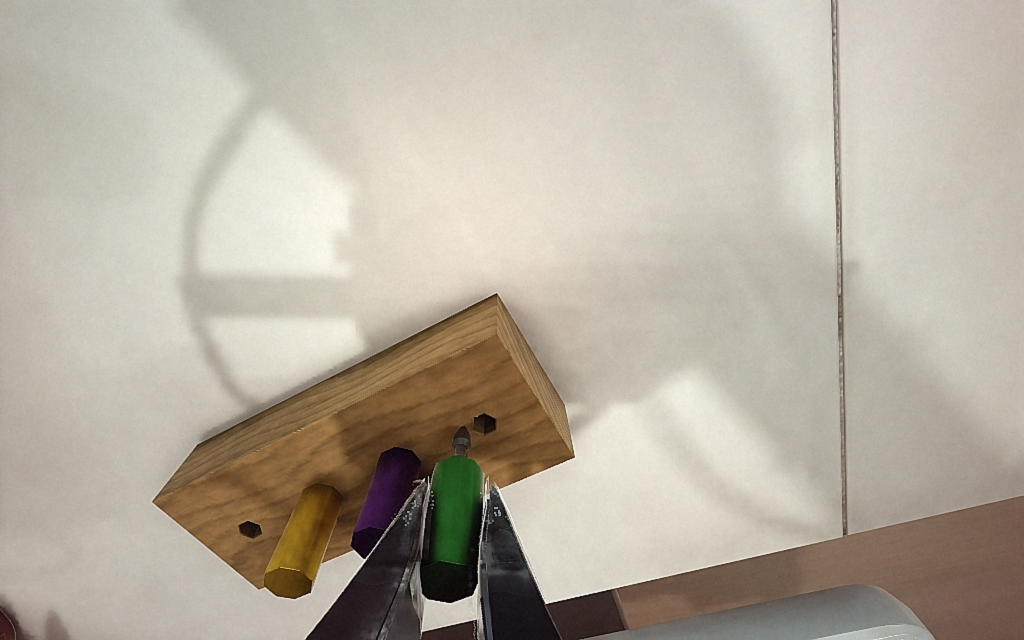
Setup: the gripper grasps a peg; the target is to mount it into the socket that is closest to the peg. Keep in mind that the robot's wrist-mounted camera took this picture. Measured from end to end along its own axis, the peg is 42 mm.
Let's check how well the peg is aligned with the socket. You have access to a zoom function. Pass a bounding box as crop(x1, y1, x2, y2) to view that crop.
crop(340, 360, 510, 530)
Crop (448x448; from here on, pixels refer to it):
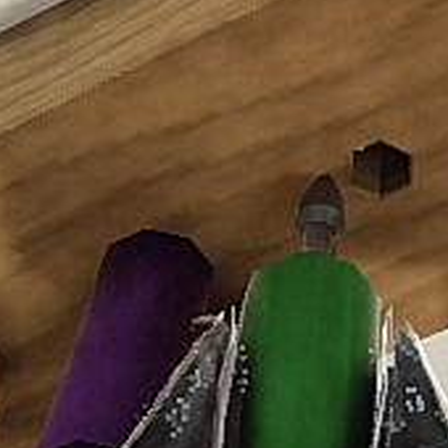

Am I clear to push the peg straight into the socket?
Not yet. Move the peg 5 mm to the right and 1 mm further from the camera. Then push it straight in.

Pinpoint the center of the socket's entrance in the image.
[379, 170]

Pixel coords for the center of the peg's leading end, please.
[324, 179]

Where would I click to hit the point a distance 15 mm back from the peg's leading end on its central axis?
[312, 294]

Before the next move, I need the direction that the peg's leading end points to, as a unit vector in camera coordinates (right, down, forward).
[-0.01, -0.45, 0.89]

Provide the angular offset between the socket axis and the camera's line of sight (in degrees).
39°

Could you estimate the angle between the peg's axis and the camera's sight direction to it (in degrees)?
39°

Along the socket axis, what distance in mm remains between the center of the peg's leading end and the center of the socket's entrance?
4 mm

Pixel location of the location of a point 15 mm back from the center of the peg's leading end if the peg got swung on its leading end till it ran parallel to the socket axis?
[313, 294]

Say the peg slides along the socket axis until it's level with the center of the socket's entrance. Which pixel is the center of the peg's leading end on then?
[327, 155]
